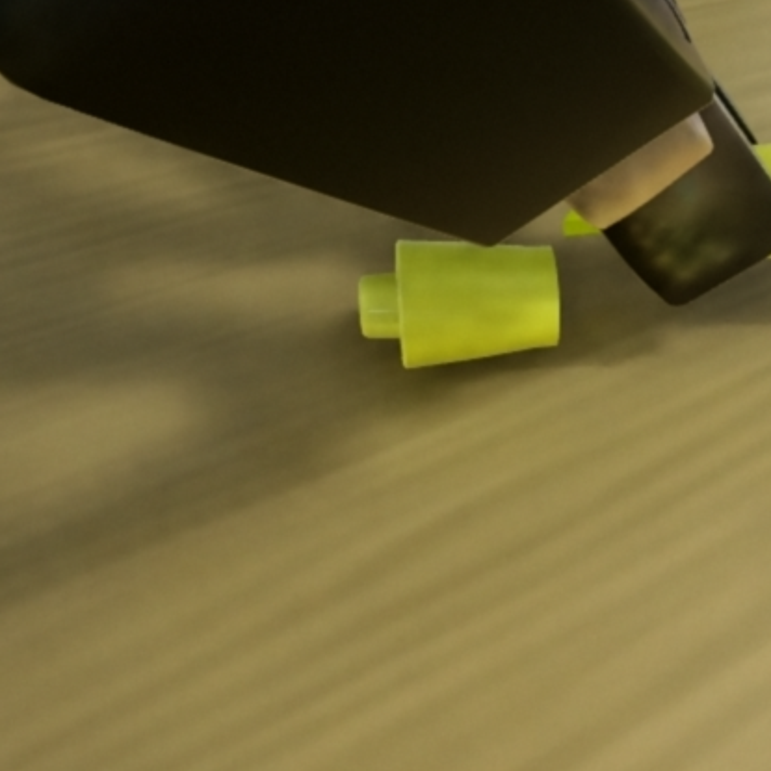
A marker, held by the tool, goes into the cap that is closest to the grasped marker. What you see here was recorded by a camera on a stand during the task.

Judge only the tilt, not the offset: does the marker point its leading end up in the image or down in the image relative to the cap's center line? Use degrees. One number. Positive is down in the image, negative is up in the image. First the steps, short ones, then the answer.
Leading end at [562, 223]
10 mm back along its center line: [630, 217]
If it were straight, that would be at [629, 220]
The difference has a component of 2.9 px up in the image
At about 6.85 px/mm, that's 2.9 / 6.85 = 0.4 mm
Its rear end leans asin(0.4 / 10) = 2° that way, so its leading end points down in the image
Final answer: 2
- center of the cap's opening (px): [552, 295]
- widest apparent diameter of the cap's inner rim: 88 px
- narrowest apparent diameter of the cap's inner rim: 10 px
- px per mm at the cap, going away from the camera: 0.8
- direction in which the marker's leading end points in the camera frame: [-0.99, 0.10, -0.10]
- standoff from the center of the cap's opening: 1.7 mm
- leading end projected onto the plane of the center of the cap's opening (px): [550, 224]
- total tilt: 3°
